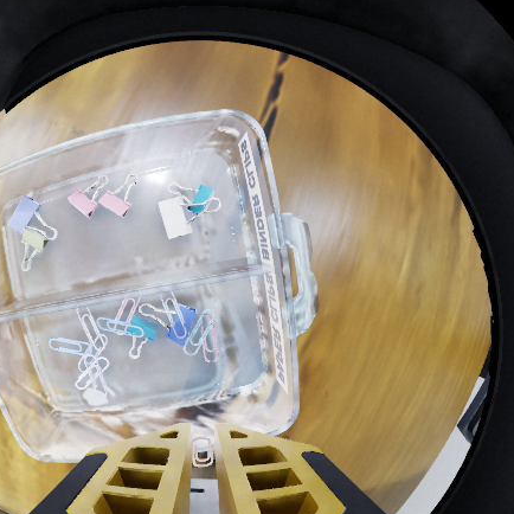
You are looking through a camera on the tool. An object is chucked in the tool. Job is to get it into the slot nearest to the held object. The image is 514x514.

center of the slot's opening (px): (195, 490)
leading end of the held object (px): (203, 466)
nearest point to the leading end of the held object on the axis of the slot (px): (202, 466)
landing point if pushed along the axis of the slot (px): (195, 490)
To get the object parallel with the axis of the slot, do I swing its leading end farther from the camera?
no
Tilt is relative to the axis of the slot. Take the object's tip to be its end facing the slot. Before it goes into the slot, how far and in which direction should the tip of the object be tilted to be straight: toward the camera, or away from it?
5° toward the camera
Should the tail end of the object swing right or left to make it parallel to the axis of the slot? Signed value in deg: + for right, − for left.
6
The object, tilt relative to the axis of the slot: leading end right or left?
right
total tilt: 8°
